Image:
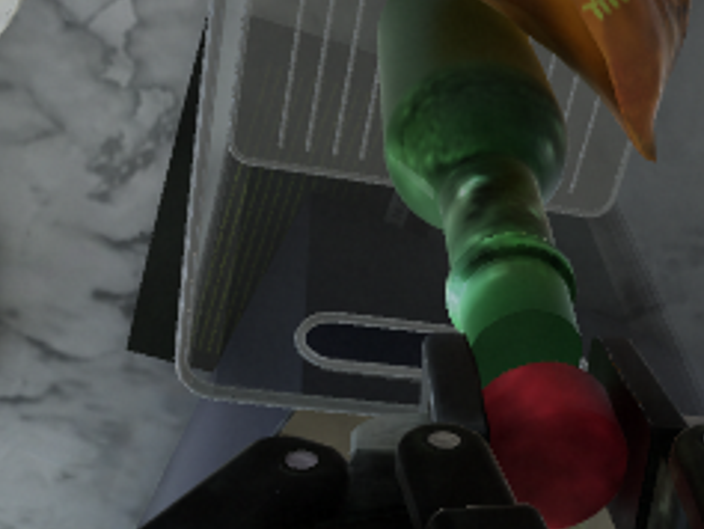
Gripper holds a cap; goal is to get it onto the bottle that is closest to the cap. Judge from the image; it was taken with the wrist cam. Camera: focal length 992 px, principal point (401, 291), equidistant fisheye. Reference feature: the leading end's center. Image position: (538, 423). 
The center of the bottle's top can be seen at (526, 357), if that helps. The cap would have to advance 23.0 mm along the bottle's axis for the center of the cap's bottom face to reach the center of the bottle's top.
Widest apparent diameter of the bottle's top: 115 px
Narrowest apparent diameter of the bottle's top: 89 px
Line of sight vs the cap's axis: 37 degrees
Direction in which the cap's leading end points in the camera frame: [-0.06, -0.46, 0.88]
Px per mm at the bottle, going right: 5.5
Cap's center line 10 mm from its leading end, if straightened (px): (547, 467)
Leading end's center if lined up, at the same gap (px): (545, 443)
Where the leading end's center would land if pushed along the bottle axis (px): (519, 338)
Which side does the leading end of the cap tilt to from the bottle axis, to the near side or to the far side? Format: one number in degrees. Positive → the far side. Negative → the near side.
+6
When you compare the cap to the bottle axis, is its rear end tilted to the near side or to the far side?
Near side
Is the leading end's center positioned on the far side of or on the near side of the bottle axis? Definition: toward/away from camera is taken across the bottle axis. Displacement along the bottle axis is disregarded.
Near side
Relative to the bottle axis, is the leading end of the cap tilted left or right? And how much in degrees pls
Left, 3 degrees
